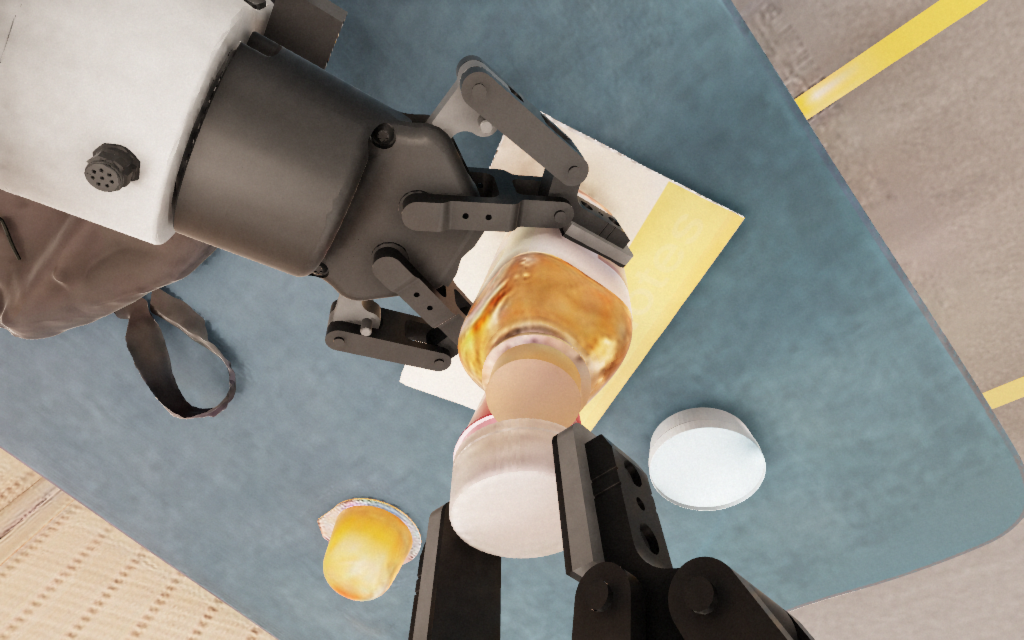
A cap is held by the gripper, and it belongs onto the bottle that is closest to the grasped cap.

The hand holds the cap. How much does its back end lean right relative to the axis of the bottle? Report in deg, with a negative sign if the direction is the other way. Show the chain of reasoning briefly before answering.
Leading end at (522, 465)
10 mm back along its center line: (523, 496)
If it were straight, that would be at (517, 492)
The difference has a component of 6.4 px right
At about 3.78 px/mm, that's 6.4 / 3.78 = 1.7 mm
Its back end leans asin(1.7 / 10) = 10° that way, so its leading end points left
Answer: 10

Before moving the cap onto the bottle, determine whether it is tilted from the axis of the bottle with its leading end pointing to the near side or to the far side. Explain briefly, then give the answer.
Leading end at (522, 465)
10 mm back along its center line: (523, 496)
If it were straight, that would be at (517, 492)
The difference has a component of 3.1 px to the far side
At about 2.71 px/mm, that's 3.1 / 2.71 = 1.1 mm
Its back end leans asin(1.1 / 10) = 6° that way, so its leading end points to the near side
Answer: Near side
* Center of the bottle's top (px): (533, 400)
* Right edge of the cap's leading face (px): (590, 469)
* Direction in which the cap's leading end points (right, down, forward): [-0.02, -0.59, 0.81]
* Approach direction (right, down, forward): [0.14, -0.47, 0.87]
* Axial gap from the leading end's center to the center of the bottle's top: 30.5 mm
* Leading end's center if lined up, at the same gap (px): (522, 465)
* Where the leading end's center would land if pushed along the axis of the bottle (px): (533, 400)
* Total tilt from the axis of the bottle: 12°
